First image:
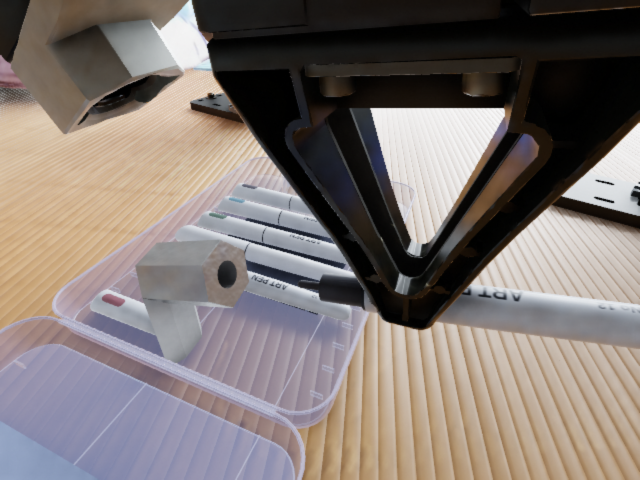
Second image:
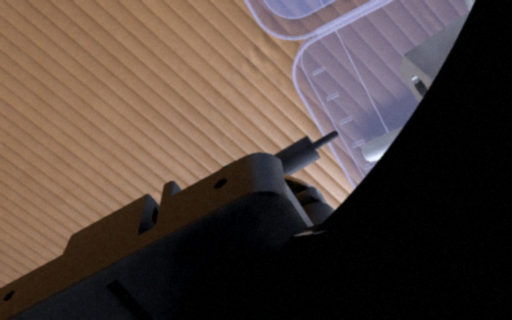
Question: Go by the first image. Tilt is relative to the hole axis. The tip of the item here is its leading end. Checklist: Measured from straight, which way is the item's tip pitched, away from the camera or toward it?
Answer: The tip is pitched 3.9° toward the camera.

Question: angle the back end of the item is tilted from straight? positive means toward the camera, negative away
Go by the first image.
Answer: -3.9°

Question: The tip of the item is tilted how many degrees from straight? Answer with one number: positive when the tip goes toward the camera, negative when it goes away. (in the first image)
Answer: +3.9°

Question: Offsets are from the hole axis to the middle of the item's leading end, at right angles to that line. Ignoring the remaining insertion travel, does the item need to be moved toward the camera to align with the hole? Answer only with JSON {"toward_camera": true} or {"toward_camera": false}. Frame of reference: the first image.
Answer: {"toward_camera": false}

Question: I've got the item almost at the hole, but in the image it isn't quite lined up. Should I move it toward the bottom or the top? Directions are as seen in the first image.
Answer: top

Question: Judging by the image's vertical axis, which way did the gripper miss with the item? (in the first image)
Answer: Down

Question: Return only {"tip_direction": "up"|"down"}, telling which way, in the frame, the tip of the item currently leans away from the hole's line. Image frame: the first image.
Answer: {"tip_direction": "up"}
